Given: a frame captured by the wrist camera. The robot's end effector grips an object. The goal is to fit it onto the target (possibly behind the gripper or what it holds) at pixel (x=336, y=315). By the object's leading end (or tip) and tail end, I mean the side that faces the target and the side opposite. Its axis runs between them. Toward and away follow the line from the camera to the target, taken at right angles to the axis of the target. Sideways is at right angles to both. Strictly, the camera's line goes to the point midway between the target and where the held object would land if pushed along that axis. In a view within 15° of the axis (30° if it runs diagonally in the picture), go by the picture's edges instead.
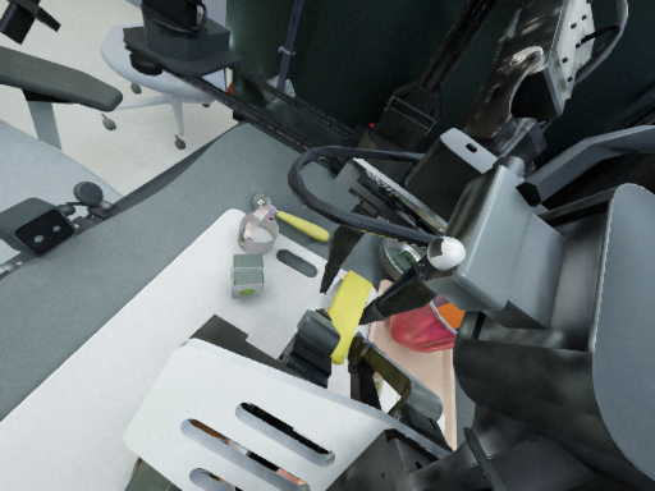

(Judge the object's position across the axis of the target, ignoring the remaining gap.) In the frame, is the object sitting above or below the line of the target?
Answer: Below

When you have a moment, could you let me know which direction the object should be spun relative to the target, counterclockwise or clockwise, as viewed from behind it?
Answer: Clockwise

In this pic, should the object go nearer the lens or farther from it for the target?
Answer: Farther

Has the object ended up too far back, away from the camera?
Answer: No

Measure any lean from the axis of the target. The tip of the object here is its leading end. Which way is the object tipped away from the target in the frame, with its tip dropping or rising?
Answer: rising

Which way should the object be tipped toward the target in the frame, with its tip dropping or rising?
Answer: dropping

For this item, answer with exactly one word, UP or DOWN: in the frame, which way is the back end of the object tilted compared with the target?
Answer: DOWN
